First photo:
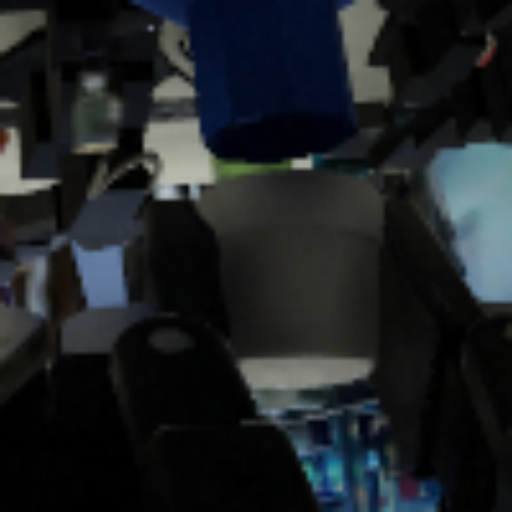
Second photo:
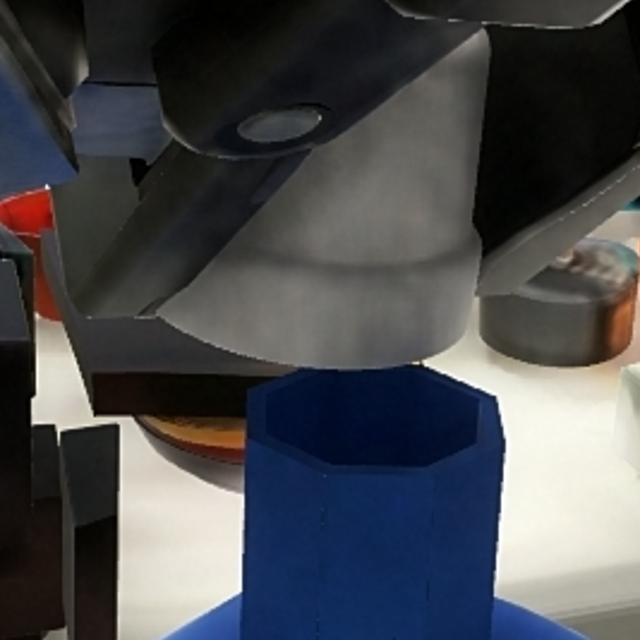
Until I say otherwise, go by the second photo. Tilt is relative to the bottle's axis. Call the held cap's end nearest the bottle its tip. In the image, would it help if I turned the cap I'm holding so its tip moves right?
Yes
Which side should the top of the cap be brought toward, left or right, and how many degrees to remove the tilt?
Left, 5°
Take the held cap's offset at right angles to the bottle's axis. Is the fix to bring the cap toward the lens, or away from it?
Toward the lens, 8.5 mm.
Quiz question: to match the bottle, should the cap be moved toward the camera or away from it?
Toward it
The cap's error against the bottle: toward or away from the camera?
Away
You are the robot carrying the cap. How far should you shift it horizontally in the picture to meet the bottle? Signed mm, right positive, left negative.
+5.7 mm
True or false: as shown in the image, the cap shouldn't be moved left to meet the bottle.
True
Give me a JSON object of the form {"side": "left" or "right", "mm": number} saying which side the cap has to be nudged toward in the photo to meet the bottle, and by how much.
{"side": "right", "mm": 5.7}
